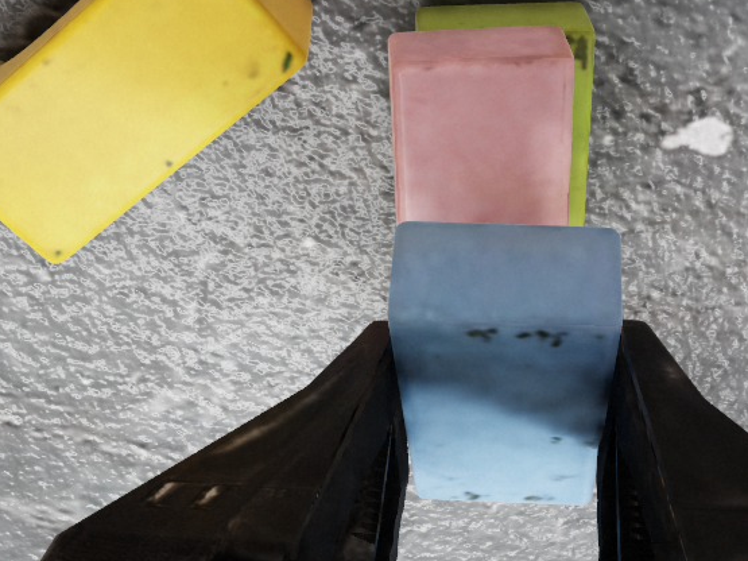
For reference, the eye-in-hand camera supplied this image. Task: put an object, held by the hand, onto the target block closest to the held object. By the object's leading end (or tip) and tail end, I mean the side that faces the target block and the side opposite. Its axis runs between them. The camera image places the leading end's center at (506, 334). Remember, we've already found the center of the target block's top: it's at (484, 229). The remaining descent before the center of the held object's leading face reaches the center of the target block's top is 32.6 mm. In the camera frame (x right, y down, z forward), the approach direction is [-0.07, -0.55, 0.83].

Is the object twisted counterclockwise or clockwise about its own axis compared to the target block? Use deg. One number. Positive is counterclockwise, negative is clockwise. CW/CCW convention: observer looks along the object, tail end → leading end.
1
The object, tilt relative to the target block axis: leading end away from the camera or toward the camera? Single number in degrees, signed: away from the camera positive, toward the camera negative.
-26
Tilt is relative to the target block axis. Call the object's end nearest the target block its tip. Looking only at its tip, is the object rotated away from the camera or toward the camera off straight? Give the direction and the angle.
Toward the camera, 26°
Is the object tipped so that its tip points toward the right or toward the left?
Its tip points toward the right.
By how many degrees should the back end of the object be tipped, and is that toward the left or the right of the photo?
12°, toward the right.
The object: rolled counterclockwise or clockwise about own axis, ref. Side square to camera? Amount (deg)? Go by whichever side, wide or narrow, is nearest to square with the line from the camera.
counterclockwise, 1°
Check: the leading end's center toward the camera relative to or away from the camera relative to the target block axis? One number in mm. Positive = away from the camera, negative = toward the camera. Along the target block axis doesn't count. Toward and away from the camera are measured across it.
-0.1
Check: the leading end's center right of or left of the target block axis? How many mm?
right, 0.1 mm
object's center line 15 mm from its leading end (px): (502, 426)
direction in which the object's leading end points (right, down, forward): [0.06, -0.87, 0.48]
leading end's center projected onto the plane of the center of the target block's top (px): (484, 228)
